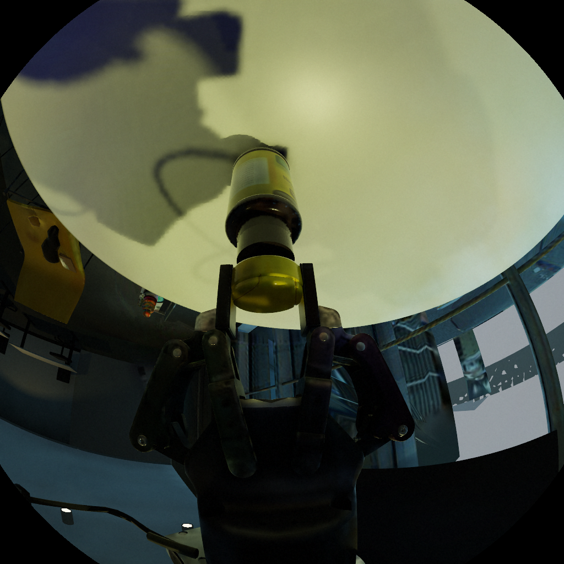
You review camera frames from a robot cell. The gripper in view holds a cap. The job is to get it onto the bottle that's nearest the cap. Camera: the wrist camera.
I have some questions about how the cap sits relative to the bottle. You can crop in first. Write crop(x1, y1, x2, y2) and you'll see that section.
crop(240, 210, 350, 320)
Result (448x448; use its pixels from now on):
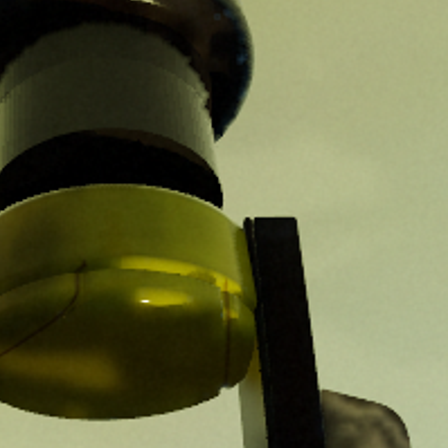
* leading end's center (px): [107, 266]
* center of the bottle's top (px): [104, 212]
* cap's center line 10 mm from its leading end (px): [110, 330]
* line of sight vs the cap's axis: 59.6 deg
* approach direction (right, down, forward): [-0.08, -0.83, 0.56]
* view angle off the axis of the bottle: 50.9 deg
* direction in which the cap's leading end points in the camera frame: [-0.07, -0.88, 0.48]
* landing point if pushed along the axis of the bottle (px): [106, 239]
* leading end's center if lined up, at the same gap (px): [106, 239]
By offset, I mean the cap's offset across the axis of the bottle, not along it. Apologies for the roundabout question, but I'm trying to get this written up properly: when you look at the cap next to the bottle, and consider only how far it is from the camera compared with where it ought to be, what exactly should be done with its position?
Move it closer to the camera
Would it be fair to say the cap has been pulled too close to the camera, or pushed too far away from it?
pushed
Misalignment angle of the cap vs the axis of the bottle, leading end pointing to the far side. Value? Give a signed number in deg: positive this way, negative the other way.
-5.4
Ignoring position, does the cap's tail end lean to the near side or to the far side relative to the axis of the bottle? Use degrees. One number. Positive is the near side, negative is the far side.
-5.4
